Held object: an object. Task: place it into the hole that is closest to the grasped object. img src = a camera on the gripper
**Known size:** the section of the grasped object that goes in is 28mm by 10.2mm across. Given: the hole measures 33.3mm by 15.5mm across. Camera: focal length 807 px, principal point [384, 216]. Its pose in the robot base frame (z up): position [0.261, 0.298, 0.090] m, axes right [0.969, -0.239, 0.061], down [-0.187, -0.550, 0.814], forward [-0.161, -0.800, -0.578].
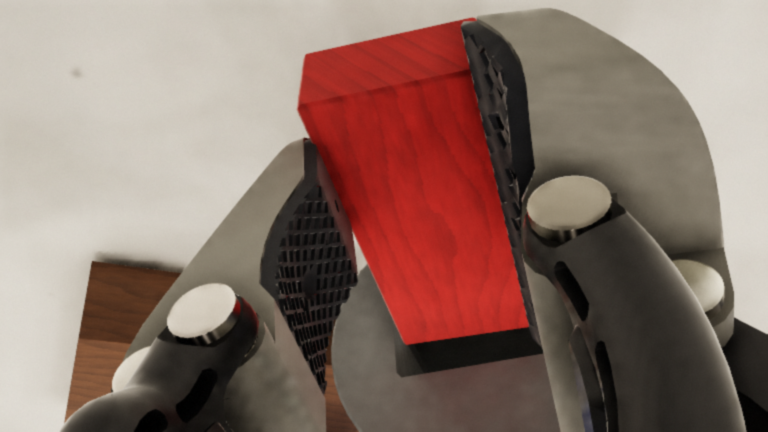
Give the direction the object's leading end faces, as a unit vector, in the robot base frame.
[0.01, -0.99, 0.17]

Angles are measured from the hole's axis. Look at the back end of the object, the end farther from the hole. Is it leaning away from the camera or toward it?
Away

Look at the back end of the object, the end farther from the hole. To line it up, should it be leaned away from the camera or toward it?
Toward it

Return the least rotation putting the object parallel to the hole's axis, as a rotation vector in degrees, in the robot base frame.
[10, 0, 1]

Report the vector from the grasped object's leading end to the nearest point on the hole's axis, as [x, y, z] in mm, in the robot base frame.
[-0.1, 0.0, -0.4]

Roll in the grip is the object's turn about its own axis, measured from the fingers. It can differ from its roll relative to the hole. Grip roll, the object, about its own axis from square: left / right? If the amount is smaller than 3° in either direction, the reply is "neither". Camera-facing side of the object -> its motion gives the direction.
neither

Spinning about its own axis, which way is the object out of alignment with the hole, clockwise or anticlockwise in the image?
It's out clockwise.

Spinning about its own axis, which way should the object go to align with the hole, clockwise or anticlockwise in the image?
It should go anticlockwise.

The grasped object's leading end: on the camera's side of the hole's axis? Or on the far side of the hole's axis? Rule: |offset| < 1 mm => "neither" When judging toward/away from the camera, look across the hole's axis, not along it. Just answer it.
neither
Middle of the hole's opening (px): [471, 330]
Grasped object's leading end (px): [469, 327]
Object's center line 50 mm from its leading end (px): [414, 149]
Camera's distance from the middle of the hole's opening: 17.2 cm
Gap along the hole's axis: 2.5 mm
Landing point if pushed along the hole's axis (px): [471, 332]
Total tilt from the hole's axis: 9.9°
